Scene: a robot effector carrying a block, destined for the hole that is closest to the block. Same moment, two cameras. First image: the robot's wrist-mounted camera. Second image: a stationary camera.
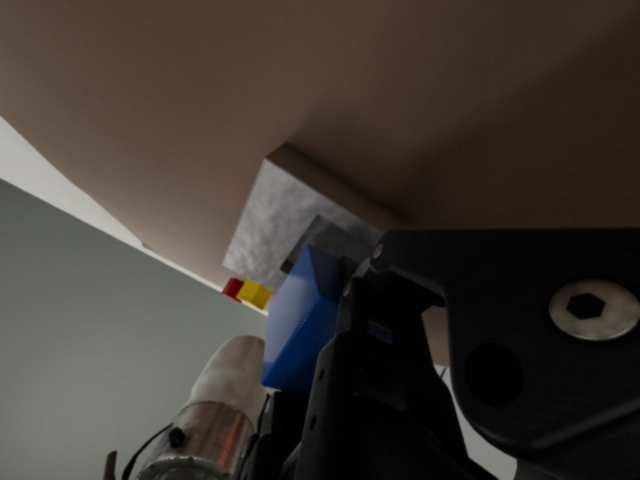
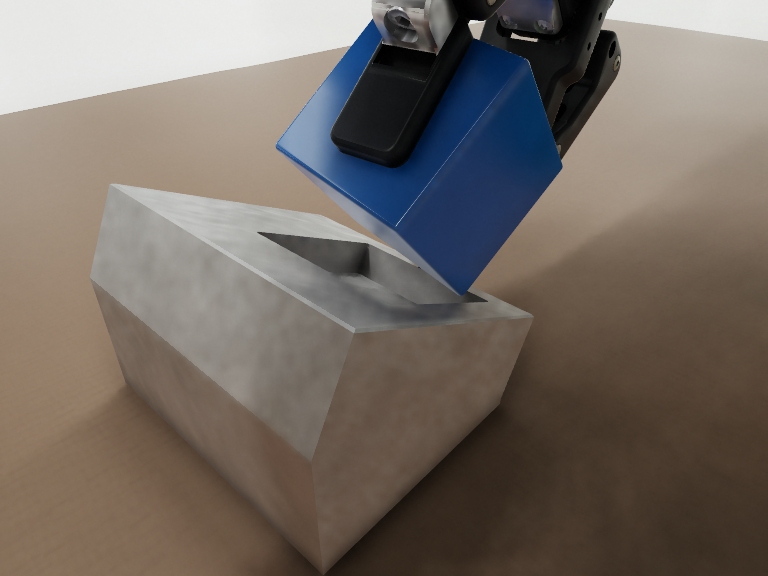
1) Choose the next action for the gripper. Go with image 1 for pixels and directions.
Swing the block's tail end 16 degrees to the left and 16 degrees further from the camera, pivoting on its leading end. Shift the block 3 mm to the right and 11 mm nearer to the camera. Then slide it straight in.

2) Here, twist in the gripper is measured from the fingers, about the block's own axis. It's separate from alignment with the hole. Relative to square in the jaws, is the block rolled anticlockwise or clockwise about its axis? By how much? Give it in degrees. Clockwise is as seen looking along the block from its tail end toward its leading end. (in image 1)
clockwise, 1 degree

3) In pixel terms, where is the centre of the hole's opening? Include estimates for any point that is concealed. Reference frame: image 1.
(332, 265)

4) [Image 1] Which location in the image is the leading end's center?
(322, 291)

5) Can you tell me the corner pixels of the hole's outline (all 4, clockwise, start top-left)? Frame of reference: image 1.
(317, 213), (394, 261), (343, 304), (278, 269)

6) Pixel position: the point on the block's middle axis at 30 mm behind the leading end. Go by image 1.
(331, 327)

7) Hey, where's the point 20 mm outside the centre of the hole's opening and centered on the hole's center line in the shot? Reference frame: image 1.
(327, 289)

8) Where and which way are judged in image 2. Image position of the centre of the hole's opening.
(376, 267)

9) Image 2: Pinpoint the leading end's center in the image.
(371, 225)

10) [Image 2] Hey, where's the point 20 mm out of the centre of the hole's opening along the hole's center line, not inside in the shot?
(397, 204)

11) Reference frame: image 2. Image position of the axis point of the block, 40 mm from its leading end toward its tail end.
(459, 113)

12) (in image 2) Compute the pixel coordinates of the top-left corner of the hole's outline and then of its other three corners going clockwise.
(254, 231), (368, 243), (490, 301), (389, 305)

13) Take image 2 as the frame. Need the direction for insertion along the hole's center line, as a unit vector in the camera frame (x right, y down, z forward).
[-0.31, 0.92, 0.23]

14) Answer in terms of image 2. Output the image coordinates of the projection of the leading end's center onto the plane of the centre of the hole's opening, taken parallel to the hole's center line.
(357, 269)

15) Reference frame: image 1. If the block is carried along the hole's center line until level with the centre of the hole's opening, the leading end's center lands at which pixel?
(325, 276)
